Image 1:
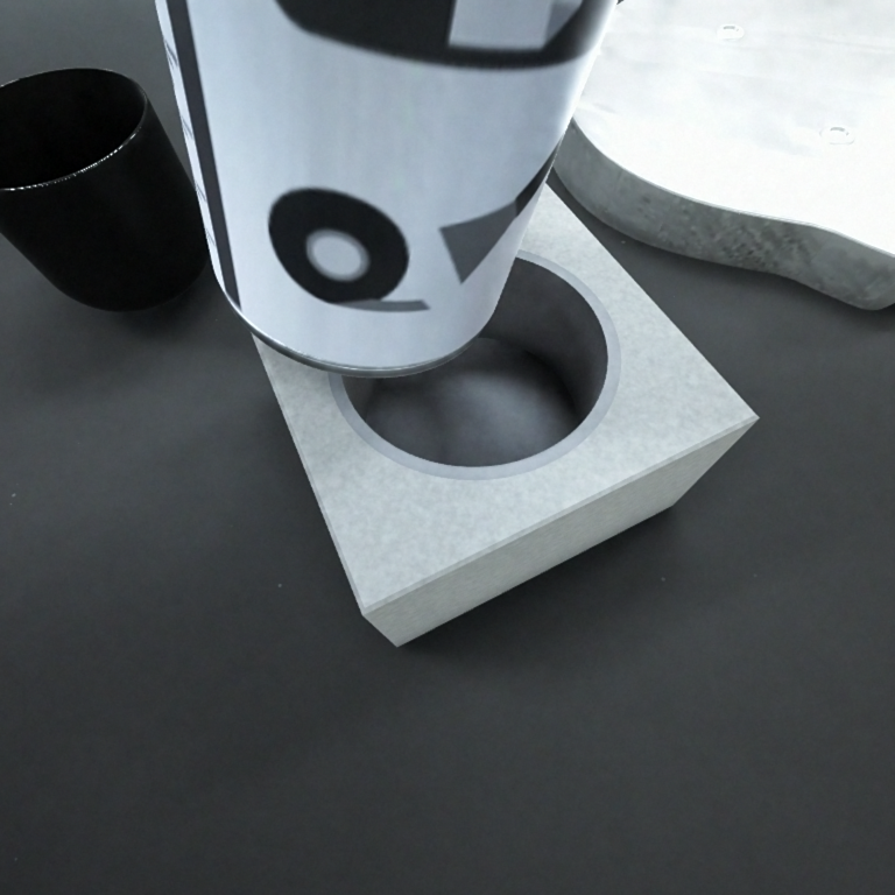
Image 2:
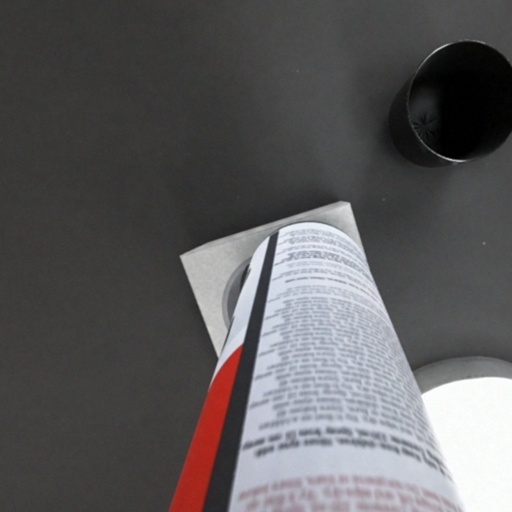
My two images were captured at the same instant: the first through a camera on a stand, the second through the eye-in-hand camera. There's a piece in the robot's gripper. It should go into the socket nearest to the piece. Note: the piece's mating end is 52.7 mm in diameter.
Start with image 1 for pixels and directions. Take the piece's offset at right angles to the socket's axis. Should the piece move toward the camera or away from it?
toward
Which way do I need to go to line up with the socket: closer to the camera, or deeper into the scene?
Closer to the camera.
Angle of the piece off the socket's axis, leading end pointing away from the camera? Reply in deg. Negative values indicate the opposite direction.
-2
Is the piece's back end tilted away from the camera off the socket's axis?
Yes
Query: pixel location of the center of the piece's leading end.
(363, 272)
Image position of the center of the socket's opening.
(472, 346)
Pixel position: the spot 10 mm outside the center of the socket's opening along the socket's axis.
(472, 312)
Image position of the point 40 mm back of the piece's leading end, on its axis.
(385, 27)
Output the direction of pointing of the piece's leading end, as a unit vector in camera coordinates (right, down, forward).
[-0.21, 0.50, 0.84]
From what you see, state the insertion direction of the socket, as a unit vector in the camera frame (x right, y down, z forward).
[0.03, 0.46, 0.89]
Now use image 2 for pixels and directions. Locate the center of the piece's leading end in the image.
(308, 273)
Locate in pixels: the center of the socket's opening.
(282, 307)
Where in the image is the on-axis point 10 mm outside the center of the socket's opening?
(280, 314)
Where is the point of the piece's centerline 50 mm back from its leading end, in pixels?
(311, 349)
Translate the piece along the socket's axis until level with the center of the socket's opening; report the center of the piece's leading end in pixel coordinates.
(308, 268)
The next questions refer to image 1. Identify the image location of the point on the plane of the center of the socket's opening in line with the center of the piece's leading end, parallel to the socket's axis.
(371, 310)
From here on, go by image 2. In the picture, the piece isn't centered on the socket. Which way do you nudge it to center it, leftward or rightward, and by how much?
Leftward, 10.2 mm
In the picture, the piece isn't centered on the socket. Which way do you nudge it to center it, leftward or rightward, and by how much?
Leftward, 10.2 mm
